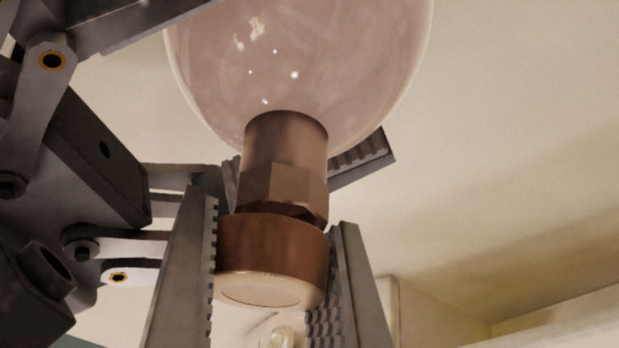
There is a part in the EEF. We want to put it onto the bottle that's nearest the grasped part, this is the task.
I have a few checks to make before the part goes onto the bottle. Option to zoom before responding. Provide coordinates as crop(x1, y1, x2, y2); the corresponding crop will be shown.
crop(180, 130, 370, 320)
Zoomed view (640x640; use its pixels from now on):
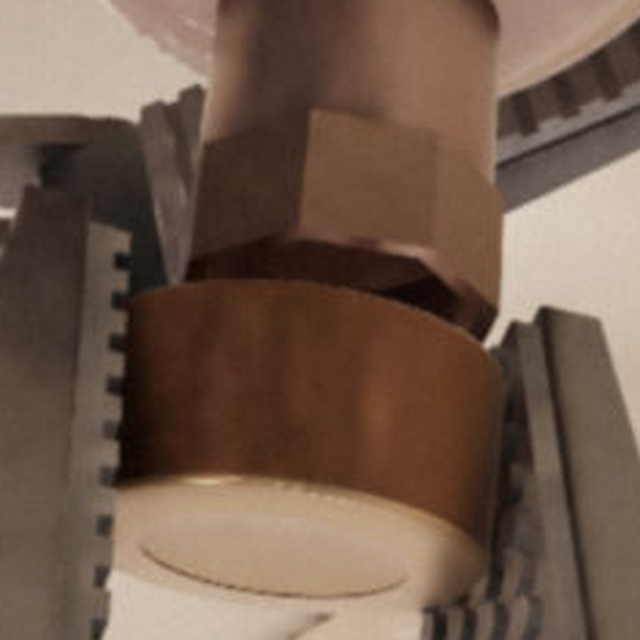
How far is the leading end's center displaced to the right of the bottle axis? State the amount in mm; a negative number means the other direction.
-1.9
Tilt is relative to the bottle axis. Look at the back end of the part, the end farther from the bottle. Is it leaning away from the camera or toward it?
Away
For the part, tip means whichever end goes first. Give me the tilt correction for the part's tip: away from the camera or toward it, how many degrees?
Away from the camera, 9.2°
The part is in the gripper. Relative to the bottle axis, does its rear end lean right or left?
Left
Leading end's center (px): (300,359)
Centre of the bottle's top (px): (331,319)
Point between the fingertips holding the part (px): (274,397)
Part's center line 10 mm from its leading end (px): (282,494)
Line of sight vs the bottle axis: 58.8 degrees
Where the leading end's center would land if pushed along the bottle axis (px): (304,317)
